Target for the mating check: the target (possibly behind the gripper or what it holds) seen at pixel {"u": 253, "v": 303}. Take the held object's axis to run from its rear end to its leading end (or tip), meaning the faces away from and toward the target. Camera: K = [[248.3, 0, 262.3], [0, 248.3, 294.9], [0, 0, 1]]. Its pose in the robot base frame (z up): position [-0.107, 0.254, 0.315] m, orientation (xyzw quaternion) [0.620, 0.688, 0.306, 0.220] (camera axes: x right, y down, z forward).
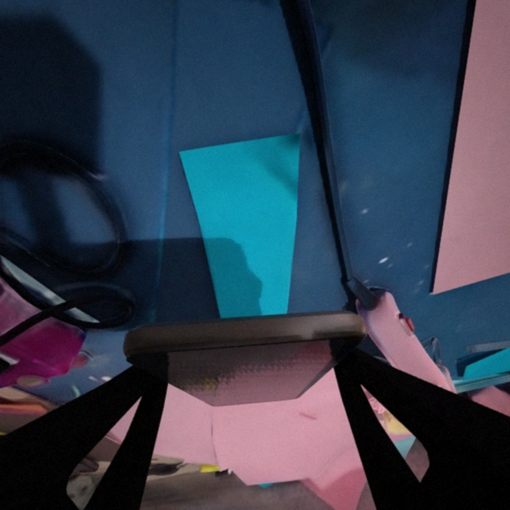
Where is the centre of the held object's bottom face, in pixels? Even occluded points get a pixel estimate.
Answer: [253, 372]
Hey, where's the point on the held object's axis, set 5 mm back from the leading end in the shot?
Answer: [253, 381]
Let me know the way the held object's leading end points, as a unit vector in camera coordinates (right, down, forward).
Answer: [-0.09, -0.87, 0.48]
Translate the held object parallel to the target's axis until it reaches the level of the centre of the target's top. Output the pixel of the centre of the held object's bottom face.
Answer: [249, 311]
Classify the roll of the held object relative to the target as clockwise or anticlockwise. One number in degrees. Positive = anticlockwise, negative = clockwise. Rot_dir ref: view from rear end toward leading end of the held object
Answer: -0.7
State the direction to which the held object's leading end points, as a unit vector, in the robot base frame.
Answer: [-0.28, -0.05, -0.96]
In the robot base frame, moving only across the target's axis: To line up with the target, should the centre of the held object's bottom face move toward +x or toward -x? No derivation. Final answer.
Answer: -x
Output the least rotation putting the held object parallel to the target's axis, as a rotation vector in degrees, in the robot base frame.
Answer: [3, -17, 0]
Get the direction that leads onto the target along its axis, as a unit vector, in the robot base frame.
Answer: [0.00, 0.00, -1.00]
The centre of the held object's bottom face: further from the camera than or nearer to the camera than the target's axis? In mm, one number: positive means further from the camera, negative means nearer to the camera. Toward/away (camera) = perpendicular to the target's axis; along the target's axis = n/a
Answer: 8.9
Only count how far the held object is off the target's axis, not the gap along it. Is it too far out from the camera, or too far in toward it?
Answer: Too far out from the camera, 8.9 mm.
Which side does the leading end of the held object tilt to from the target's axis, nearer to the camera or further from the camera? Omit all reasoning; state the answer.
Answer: Nearer
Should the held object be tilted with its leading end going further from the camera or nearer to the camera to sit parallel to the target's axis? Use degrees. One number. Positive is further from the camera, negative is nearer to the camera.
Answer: 16.8
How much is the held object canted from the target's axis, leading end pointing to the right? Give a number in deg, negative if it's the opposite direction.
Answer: -0.6
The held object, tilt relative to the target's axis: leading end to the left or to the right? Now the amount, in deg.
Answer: 0.6 degrees left
